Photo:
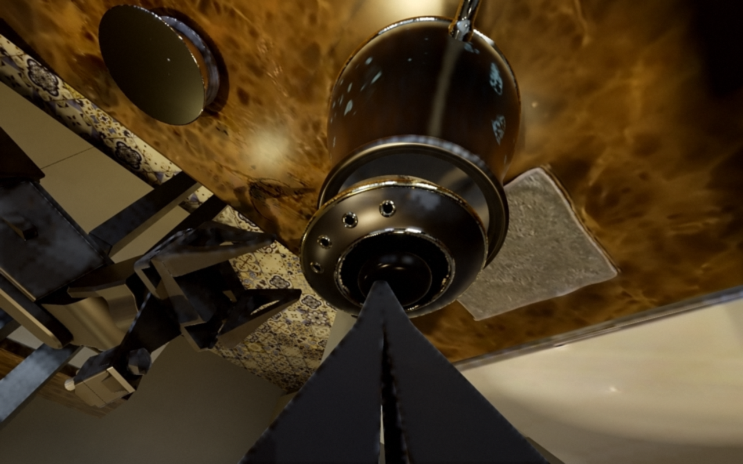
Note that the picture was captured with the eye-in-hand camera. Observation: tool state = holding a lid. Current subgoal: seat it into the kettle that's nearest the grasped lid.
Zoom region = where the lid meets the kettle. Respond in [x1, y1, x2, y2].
[180, 0, 590, 410]
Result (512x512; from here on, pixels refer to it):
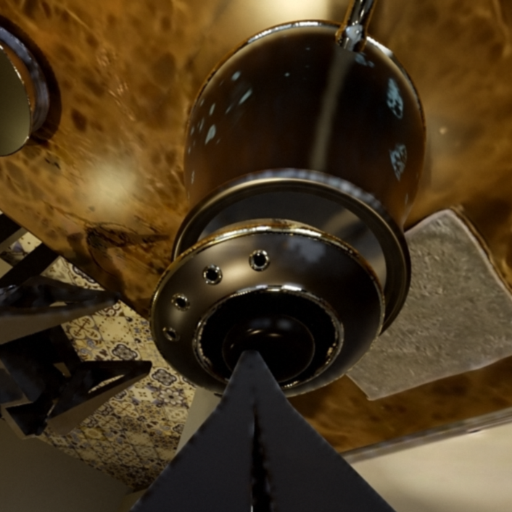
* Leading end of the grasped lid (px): (263, 302)
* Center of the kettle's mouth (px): (283, 289)
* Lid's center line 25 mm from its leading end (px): (268, 352)
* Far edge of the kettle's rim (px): (271, 359)
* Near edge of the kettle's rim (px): (301, 185)
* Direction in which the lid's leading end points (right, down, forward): [-0.01, -0.62, 0.79]
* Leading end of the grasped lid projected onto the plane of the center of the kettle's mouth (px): (265, 289)
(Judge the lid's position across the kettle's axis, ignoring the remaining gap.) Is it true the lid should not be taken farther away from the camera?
Yes
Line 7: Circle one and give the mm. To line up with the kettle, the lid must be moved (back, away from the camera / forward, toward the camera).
Forward, toward the camera, 1.2 mm
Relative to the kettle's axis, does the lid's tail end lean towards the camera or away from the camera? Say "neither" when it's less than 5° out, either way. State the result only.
neither
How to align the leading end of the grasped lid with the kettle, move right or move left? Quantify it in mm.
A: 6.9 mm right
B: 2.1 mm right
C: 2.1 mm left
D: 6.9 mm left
A
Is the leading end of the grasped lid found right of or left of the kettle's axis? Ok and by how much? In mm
Left, 6.9 mm
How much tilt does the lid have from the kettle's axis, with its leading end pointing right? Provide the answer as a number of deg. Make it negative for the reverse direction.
-10
